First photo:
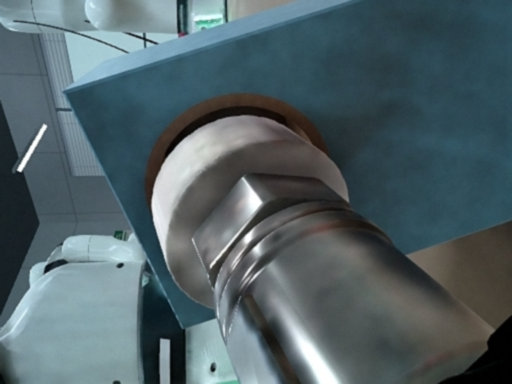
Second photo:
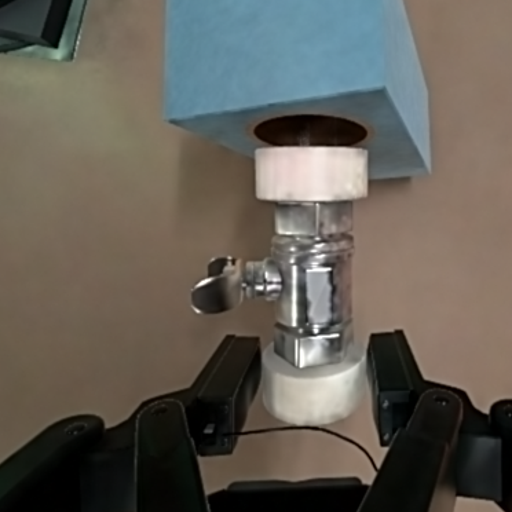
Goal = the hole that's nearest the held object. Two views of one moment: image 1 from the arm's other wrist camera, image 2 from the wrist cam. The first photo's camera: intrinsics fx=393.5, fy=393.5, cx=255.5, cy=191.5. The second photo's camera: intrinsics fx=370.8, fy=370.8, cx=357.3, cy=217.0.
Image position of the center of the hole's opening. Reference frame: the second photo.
[311, 135]
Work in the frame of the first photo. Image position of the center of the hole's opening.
[241, 187]
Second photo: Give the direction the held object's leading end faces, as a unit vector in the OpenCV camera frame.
[0.00, -0.99, -0.12]
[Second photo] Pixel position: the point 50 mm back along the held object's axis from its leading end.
[313, 273]
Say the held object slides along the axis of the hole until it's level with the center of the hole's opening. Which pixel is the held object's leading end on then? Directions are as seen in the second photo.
[312, 133]
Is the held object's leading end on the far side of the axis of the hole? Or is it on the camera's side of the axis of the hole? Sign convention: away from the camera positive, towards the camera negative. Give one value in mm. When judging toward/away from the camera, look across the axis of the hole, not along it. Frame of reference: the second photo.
-2.0
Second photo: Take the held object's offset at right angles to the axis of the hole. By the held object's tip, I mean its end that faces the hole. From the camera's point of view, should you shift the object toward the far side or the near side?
The far side
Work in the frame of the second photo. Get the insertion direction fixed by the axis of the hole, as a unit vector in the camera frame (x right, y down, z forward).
[-0.02, -1.00, 0.09]
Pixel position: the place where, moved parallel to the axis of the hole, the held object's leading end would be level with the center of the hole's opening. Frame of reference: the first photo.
[234, 186]
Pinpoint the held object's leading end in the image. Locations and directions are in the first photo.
[237, 197]
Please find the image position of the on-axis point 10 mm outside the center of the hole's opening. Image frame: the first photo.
[246, 204]
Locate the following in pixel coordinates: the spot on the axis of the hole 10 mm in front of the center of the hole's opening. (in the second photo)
[311, 159]
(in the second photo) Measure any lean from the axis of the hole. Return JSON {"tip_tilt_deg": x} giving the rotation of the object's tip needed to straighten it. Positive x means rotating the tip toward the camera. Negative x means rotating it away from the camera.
{"tip_tilt_deg": -12}
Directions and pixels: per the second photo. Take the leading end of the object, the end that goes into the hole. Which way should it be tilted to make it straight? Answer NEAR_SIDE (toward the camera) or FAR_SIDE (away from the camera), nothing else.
FAR_SIDE
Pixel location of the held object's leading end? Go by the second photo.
[312, 150]
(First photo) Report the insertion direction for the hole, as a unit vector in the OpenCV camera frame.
[-0.16, -0.43, 0.89]
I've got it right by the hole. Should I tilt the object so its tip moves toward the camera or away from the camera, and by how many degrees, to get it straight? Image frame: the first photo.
Tip away from the camera, 5°
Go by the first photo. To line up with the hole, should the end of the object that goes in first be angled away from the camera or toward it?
away
